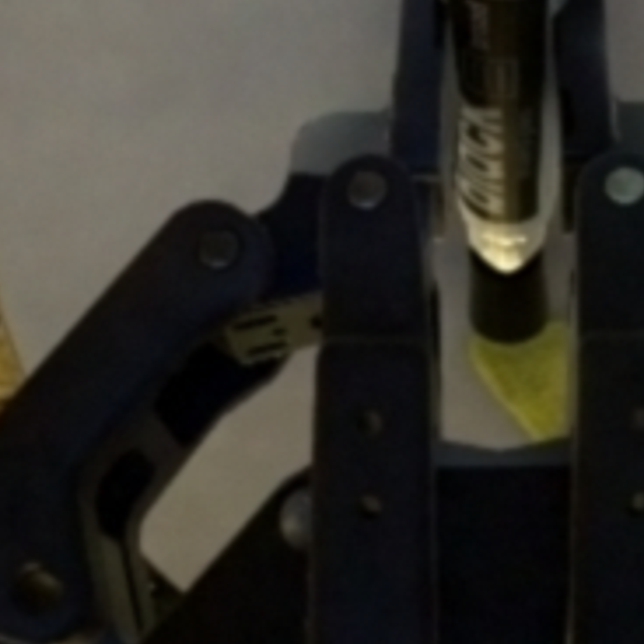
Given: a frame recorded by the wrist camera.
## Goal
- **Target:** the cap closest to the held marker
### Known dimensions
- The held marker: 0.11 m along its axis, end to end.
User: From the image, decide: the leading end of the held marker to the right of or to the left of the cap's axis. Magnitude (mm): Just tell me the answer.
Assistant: 0.1 mm right
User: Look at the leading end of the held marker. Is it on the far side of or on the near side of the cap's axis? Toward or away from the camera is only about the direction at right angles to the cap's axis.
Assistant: near side
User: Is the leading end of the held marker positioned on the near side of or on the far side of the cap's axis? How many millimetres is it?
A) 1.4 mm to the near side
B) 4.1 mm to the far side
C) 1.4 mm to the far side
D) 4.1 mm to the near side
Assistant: D
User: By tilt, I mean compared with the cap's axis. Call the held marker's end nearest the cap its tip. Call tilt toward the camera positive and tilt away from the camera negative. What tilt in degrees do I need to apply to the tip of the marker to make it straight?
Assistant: +9°
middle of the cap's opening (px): [506, 251]
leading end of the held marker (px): [506, 251]
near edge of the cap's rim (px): [507, 281]
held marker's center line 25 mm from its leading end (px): [506, 190]
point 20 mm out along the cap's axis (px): [503, 191]
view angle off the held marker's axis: 26°
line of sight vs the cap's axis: 35°
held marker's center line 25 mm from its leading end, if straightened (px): [503, 172]
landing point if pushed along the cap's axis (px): [507, 267]
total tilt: 9°
